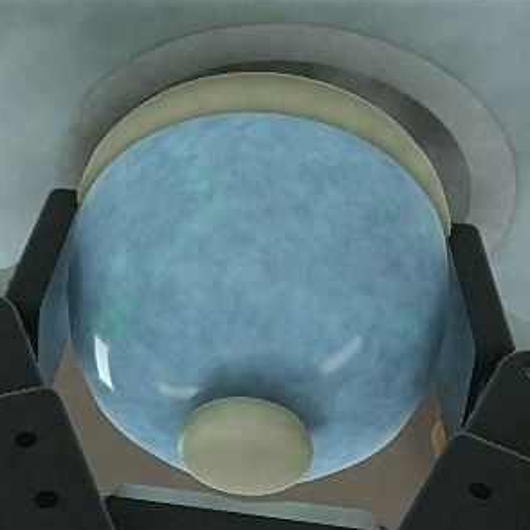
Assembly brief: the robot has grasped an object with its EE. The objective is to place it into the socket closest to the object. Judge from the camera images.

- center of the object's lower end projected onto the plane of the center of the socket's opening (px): (262, 195)
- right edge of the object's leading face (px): (438, 224)
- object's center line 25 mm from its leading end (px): (253, 318)
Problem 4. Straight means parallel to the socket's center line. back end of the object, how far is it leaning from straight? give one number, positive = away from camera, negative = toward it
-8°
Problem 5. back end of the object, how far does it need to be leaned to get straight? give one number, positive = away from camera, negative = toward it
+8°
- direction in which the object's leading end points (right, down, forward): [0.10, -0.55, 0.83]
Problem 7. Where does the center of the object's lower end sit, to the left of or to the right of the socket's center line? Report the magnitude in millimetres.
4 mm left
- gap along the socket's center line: 4 mm
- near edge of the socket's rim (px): (292, 60)
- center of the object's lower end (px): (261, 212)
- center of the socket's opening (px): (283, 197)
